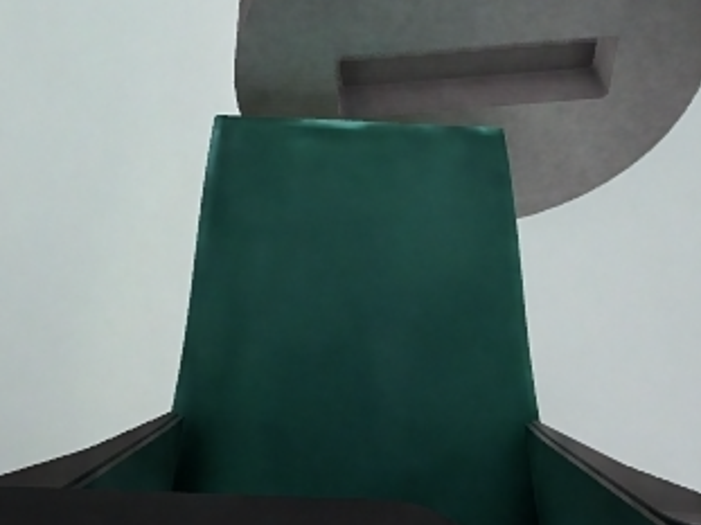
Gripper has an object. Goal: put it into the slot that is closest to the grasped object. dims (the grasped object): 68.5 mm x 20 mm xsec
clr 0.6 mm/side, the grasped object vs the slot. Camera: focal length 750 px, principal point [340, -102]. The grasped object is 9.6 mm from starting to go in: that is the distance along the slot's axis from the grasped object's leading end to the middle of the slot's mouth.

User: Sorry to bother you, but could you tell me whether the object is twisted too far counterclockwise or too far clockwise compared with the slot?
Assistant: Clockwise
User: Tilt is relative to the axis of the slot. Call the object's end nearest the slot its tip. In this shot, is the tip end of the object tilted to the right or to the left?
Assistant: It's tilted to the right.
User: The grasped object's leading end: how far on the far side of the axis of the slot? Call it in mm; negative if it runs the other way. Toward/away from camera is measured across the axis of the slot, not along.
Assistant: 4.4
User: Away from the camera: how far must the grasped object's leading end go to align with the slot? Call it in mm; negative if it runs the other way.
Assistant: -4.4
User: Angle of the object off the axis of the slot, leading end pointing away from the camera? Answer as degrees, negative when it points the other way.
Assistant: -6
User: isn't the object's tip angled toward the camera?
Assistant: yes
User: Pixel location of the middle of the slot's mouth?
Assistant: [476, 78]
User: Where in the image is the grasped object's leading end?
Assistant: [357, 143]
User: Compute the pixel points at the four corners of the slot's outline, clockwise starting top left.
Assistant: [335, 57], [619, 35], [607, 97], [339, 119]
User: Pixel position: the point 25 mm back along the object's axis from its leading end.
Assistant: [356, 243]
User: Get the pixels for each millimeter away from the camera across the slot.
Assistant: 2.9
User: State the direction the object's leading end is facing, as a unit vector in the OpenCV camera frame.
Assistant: [0.03, -0.61, 0.79]
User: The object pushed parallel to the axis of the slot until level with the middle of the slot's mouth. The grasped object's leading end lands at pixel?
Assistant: [354, 114]
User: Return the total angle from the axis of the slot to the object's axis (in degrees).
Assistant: 9
